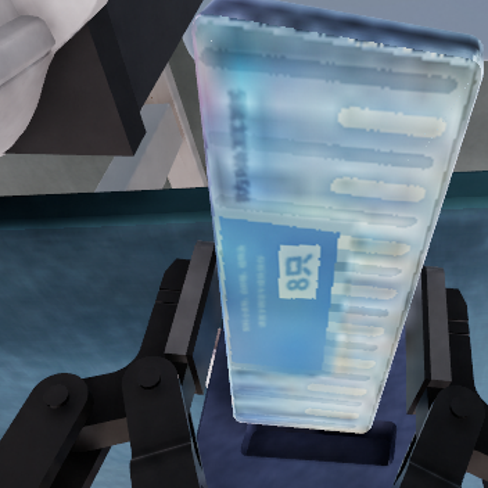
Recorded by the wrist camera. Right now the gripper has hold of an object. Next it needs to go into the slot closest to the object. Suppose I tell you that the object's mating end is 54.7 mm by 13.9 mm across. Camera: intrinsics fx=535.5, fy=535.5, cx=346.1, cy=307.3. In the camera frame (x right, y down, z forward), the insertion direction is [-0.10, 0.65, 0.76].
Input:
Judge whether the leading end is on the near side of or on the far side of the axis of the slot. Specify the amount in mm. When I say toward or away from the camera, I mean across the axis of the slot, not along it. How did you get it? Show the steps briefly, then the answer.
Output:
Leading end at (306, 414), slot at (321, 437)
Gap along the axis ≈ 1.2 mm
Pushed straight in, it lands at (306, 416)
Its miss has a component of 19.9 px to the far side
Scale that way ≈ 2.31 px/mm
Offset = 19.9 / 2.31 = 8.6 mm
Answer: 8.6 mm to the far side
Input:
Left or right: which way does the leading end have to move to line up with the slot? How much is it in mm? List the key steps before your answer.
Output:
Leading end at (306, 414), slot at (321, 437)
Gap along the axis ≈ 1.2 mm
Pushed straight in, it lands at (306, 416)
Its miss has a component of 17.2 px left
Scale that way ≈ 2.55 px/mm
Offset = 17.2 / 2.55 = 6.7 mm
Answer: 6.7 mm right
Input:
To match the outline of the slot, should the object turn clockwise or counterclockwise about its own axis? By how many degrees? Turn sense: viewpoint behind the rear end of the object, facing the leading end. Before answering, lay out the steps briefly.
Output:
Across its leading end, its midline runs from (241, 409) to (370, 420)
Matched to the slot, that would run from (241, 409) to (370, 420)
So it's rolled about 0°
Answer: 0 deg
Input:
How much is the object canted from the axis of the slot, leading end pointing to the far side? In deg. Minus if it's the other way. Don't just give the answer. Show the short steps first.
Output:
If it were straight, the object would be seen about 29° from end-on
It's seen about 29° from end-on
Its rear end leans 29 - 29 = 0°
Answer: 0
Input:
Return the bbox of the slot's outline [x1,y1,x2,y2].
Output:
[240, 411, 396, 465]
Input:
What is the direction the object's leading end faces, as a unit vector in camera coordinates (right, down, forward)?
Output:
[-0.11, 0.65, 0.75]
